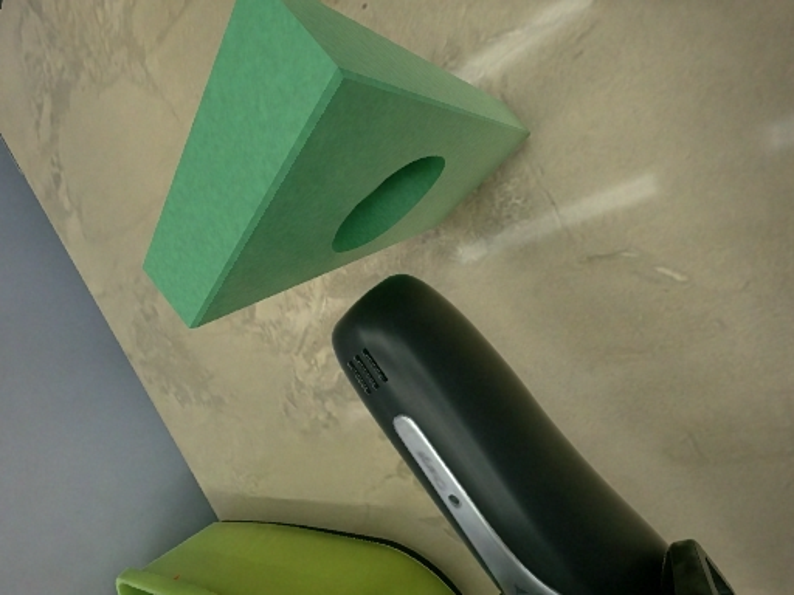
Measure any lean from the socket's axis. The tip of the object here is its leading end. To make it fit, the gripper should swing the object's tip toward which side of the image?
Right
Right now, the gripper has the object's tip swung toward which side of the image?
Left
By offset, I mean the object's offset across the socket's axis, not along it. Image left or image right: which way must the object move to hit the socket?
Image right
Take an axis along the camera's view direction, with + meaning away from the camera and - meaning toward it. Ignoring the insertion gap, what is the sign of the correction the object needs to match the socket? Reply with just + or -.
-
